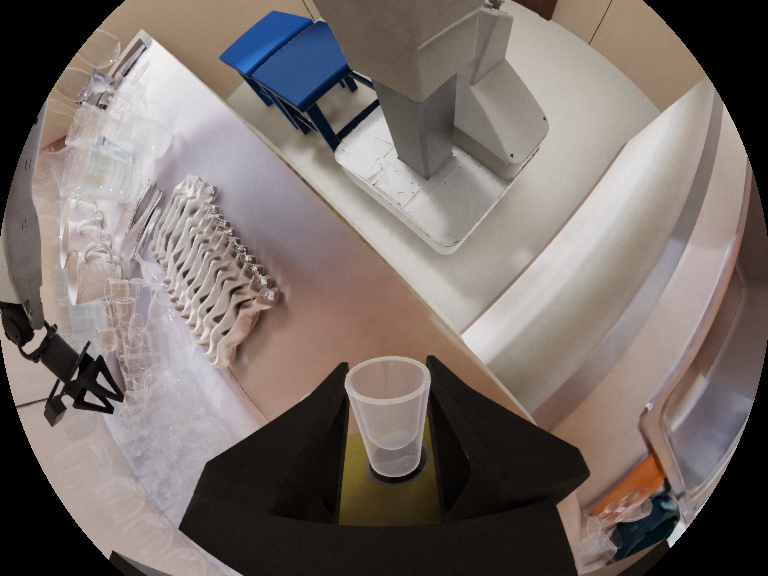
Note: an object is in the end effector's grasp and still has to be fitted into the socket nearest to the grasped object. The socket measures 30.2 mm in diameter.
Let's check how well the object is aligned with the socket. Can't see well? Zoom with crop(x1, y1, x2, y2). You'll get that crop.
crop(310, 340, 500, 530)
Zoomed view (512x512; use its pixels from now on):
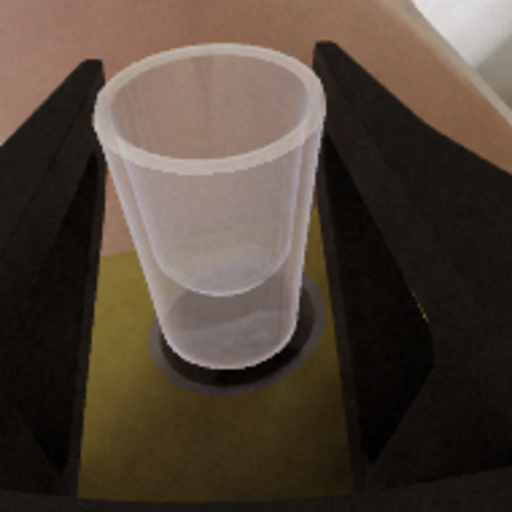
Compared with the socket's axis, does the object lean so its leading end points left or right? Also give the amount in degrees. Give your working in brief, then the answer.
Leading end at (229, 321)
50 mm back along its center line: (208, 101)
If it were straight, that would be at (142, 113)
The difference has a component of 66.3 px right
At about 6.87 px/mm, that's 66.3 / 6.87 = 9.7 mm
Its rear end leans asin(9.7 / 50) = 11° that way, so its leading end points left
Answer: 11 degrees left
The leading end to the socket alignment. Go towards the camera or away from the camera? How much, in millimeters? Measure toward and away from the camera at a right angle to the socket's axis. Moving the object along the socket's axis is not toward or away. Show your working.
Leading end at (229, 321), socket at (236, 323)
Gap along the axis ≈ 5.7 mm
Pushed straight in, it lands at (236, 337)
Its miss has a component of 13.6 px towards the camera
Scale that way ≈ 3.84 px/mm
Offset = 13.6 / 3.84 = 3.5 mm
Answer: 3.5 mm away
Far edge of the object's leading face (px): (211, 277)
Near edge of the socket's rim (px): (261, 379)
